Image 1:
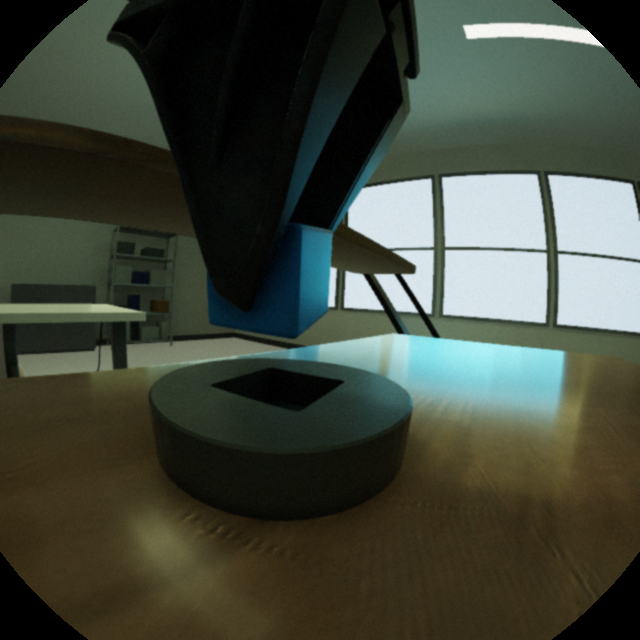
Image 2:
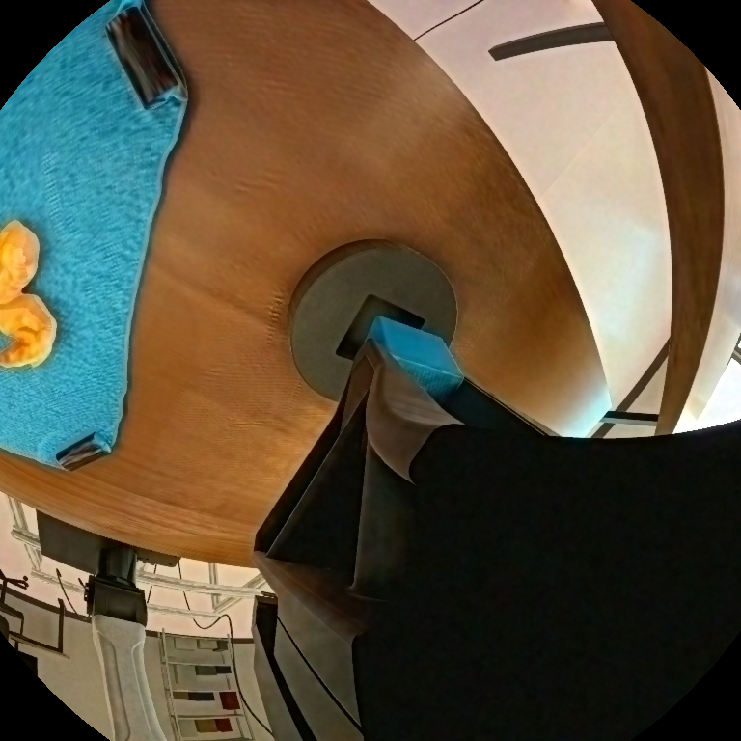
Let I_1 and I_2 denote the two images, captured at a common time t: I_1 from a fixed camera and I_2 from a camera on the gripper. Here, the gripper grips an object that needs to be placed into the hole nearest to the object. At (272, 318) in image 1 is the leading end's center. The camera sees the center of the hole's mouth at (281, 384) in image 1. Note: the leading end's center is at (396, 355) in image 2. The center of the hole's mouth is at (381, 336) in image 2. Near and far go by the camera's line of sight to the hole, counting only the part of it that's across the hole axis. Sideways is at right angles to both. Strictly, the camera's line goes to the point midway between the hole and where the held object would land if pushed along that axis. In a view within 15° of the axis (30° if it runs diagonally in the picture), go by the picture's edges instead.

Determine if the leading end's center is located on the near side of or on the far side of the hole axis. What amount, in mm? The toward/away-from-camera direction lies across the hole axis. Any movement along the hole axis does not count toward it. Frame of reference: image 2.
near side, 3.8 mm
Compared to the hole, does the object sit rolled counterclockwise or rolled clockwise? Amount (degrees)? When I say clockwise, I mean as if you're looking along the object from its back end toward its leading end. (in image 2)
counterclockwise, 8°
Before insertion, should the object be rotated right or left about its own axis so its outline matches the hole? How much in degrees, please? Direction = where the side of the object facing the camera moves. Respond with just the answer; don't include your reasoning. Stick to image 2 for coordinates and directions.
right, 8°
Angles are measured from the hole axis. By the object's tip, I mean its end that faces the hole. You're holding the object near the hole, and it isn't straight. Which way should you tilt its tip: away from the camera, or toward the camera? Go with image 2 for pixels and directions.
toward
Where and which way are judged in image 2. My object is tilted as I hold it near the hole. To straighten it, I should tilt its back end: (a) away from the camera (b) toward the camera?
a
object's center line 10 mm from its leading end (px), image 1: (272, 287)
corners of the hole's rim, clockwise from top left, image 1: (208, 385), (270, 367), (346, 381), (298, 412)
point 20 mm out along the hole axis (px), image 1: (283, 324)
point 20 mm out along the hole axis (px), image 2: (397, 359)
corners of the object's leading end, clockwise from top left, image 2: (376, 313), (443, 337), (412, 389), (349, 372)
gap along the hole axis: 21.7 mm
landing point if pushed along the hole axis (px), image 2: (378, 330)
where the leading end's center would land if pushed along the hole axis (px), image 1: (270, 385)
